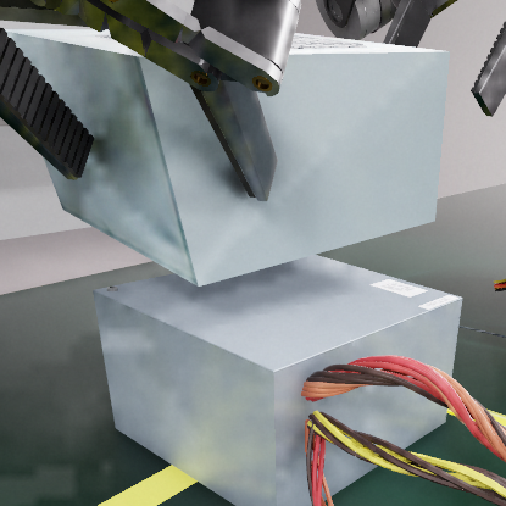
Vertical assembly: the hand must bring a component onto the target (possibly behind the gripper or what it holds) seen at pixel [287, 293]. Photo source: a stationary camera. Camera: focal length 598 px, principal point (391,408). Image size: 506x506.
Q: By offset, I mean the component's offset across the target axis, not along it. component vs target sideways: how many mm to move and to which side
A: 19.6 mm, right
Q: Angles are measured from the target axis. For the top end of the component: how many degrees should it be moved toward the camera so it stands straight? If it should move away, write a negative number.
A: -5.8°
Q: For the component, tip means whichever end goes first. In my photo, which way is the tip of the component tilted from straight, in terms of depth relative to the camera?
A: Away from the camera
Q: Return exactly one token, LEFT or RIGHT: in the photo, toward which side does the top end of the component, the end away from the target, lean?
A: LEFT
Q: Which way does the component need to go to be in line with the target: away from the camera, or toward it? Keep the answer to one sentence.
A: It needs to go toward the camera.
